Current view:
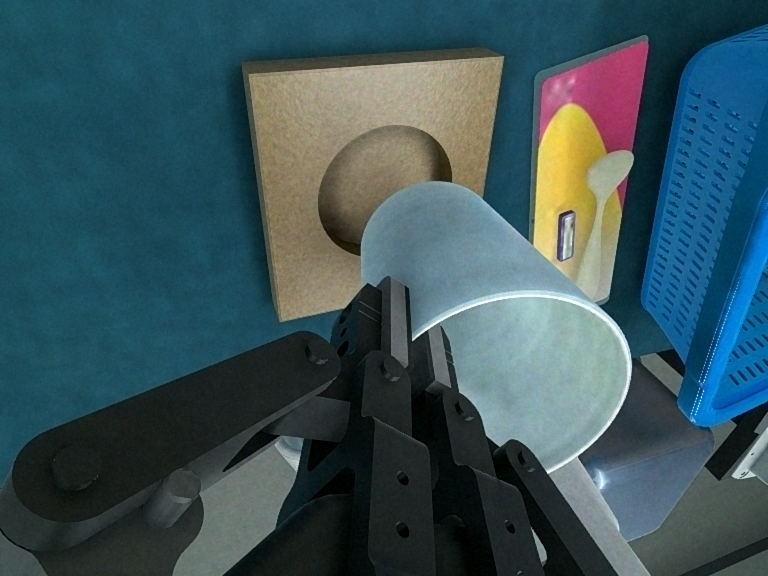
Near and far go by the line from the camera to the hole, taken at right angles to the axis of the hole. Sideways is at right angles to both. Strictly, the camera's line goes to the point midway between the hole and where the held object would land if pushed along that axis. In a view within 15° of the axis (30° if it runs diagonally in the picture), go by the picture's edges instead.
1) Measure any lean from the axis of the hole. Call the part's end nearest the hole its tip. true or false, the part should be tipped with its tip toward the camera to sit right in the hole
true

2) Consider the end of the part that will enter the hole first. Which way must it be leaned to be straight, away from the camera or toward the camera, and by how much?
Toward the camera, 12°

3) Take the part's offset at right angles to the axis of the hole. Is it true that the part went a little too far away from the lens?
Yes

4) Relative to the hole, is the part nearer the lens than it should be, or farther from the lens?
Farther

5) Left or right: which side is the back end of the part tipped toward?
Left
